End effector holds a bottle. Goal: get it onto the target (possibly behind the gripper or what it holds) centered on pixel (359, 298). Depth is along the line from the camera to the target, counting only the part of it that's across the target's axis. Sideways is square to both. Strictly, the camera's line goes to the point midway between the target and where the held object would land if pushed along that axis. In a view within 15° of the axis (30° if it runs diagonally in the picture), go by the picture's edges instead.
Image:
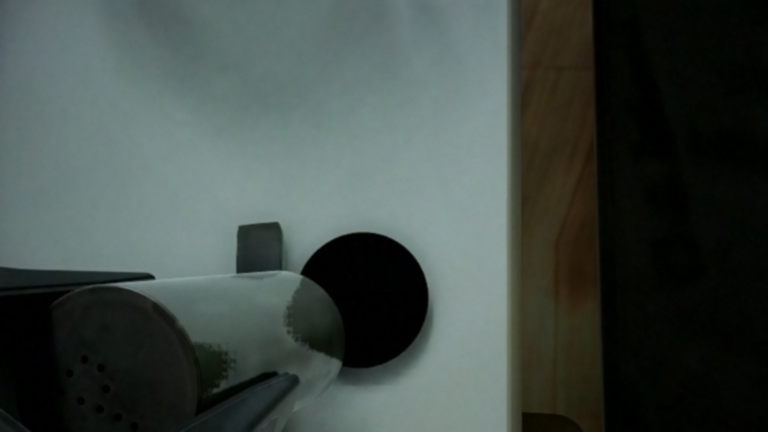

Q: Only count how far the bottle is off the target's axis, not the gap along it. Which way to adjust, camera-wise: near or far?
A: Near.
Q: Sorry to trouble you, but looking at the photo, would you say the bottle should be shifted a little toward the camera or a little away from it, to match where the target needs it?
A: toward
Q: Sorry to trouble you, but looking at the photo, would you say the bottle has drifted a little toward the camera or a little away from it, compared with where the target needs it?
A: away
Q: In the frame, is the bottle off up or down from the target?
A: down
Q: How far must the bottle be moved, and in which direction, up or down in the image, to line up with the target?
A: 17.6 mm up
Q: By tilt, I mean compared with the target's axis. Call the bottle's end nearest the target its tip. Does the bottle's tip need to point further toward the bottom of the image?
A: Yes
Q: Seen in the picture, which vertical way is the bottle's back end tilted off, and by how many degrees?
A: Down, 12°
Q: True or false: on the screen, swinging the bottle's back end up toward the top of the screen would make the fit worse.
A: False
